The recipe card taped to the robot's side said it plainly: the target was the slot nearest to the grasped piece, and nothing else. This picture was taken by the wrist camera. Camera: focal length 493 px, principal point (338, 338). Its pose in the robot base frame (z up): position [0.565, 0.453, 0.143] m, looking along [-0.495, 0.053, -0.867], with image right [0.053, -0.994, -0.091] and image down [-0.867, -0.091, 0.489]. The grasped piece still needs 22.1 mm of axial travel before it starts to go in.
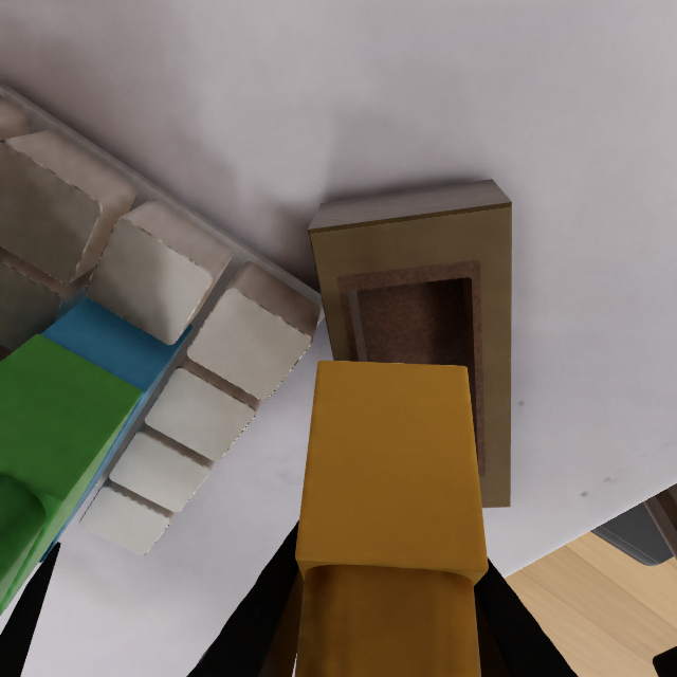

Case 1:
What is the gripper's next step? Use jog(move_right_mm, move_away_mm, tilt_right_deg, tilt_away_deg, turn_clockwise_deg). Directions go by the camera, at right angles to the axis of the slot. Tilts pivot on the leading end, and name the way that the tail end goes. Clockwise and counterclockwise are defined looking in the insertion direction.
jog(9.4, 1.7, 1, -23, -10)
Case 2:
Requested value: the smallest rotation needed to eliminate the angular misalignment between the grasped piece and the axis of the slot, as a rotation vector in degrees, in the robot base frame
[-2, 23, 0]
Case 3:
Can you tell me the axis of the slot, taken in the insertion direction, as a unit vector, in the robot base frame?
[0.00, 0.00, -1.00]
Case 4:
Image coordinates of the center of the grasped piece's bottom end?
(384, 433)
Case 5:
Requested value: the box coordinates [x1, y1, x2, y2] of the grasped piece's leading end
[317, 359, 468, 483]
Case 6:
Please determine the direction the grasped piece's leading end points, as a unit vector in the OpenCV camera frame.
[0.07, -0.79, 0.60]
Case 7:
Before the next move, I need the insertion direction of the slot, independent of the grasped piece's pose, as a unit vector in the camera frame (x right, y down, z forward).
[0.09, -0.49, 0.87]
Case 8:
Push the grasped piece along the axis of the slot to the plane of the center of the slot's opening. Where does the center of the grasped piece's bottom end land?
(385, 382)
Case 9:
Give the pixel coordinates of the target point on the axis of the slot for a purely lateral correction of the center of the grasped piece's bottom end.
(423, 438)
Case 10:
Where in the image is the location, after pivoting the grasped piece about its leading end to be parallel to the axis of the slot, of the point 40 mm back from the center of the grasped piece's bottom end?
(382, 582)
